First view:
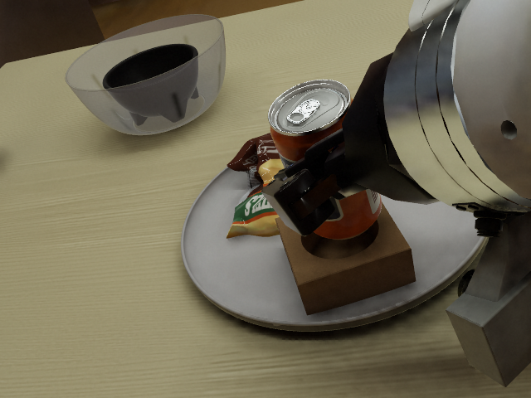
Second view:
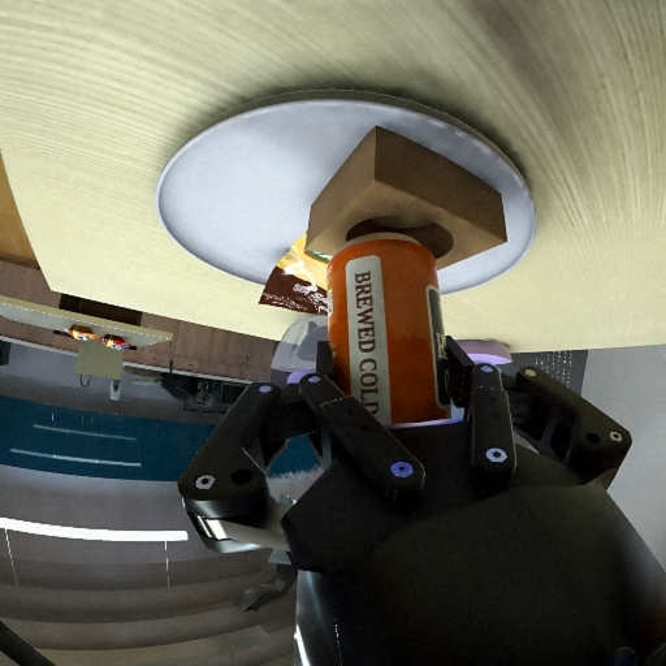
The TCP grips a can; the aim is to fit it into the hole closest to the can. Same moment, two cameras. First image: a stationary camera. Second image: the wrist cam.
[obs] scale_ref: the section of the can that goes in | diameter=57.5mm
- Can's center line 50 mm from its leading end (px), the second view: (387, 345)
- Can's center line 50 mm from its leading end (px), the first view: (329, 168)
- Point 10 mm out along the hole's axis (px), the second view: (399, 260)
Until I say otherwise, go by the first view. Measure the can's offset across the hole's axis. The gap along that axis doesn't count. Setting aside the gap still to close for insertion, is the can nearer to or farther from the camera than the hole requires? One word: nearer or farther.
farther
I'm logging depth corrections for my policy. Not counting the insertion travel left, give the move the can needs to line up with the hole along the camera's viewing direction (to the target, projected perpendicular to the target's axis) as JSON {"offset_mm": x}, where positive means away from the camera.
{"offset_mm": -8.1}
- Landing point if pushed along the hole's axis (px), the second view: (380, 243)
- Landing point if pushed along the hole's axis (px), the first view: (346, 222)
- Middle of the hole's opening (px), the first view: (339, 231)
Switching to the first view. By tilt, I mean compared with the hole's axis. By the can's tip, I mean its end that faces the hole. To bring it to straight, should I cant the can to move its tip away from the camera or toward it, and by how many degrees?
Tip toward the camera, 7°
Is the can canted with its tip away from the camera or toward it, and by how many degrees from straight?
Tip away from the camera, 7°
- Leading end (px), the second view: (379, 253)
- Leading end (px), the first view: (345, 216)
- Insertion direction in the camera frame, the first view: [0.25, 0.78, 0.57]
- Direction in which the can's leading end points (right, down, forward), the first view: [0.31, 0.69, 0.66]
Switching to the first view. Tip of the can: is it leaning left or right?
Right.
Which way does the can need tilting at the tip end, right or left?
Left
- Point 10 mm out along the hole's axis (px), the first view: (336, 221)
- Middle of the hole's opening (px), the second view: (399, 243)
